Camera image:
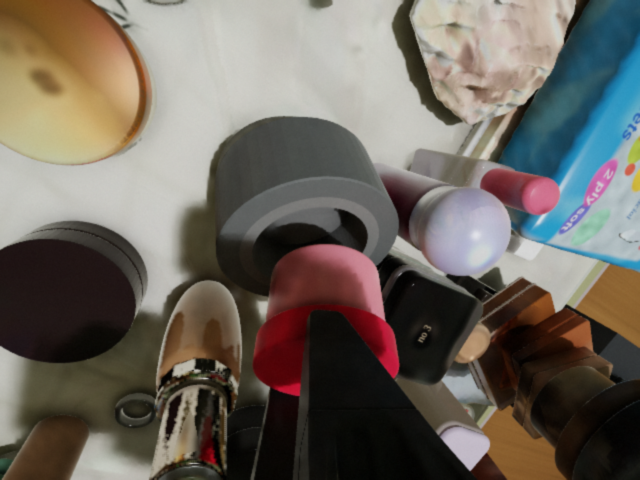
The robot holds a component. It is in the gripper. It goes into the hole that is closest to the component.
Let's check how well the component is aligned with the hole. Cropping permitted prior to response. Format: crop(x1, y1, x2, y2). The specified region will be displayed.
crop(220, 180, 420, 380)
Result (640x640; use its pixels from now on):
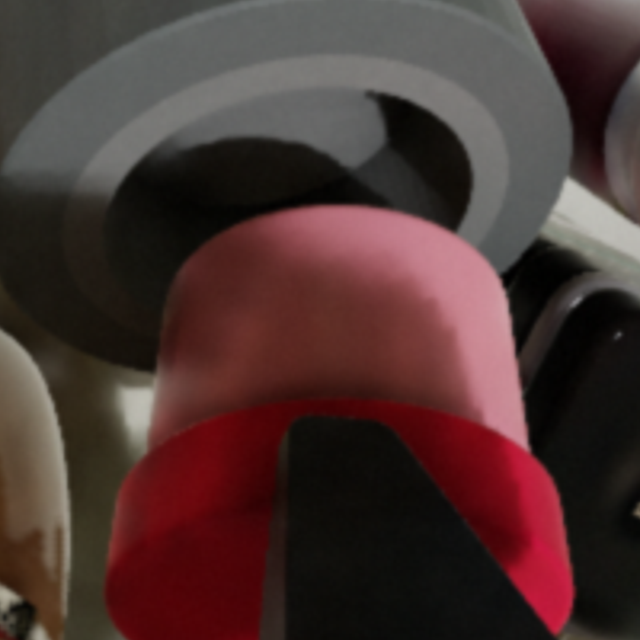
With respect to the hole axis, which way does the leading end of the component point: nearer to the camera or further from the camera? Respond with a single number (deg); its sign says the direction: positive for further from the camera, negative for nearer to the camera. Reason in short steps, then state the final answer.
If it were straight, the component would be seen about 58° from end-on
It's seen about 52° from end-on
Its tail end leans 58 - 52 = 6° nearer to the camera, so its leading end points further from the camera
So: 6
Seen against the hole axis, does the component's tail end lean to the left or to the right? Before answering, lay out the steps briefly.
Leading end at (336, 317)
10 mm back along its center line: (336, 374)
If it were straight, that would be at (351, 376)
The difference has a component of 14.4 px to the left
At about 7.22 px/mm, that's 14.4 / 7.22 = 2.0 mm
Its tail end leans asin(2.0 / 10) = 12° that way, so its leading end points to the right
So: Left
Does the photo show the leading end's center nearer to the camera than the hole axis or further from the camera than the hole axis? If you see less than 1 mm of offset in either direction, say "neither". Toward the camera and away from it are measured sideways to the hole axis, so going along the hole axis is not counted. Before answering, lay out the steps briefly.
Leading end at (336, 317), hole at (292, 223)
Gap along the axis ≈ 9.7 mm
Pushed straight in, it lands at (322, 264)
Its miss has a component of 46.5 px further from the camera
Scale that way ≈ 4.06 px/mm
Offset = 46.5 / 4.06 = 11.5 mm
So: Further
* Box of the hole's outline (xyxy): [102, 87, 472, 330]
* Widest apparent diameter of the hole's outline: 376 px
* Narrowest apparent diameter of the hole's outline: 232 px
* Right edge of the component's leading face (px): (506, 300)
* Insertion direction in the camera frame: [-0.21, -0.75, 0.63]
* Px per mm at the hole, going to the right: 7.0
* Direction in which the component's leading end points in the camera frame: [0.01, -0.72, 0.70]
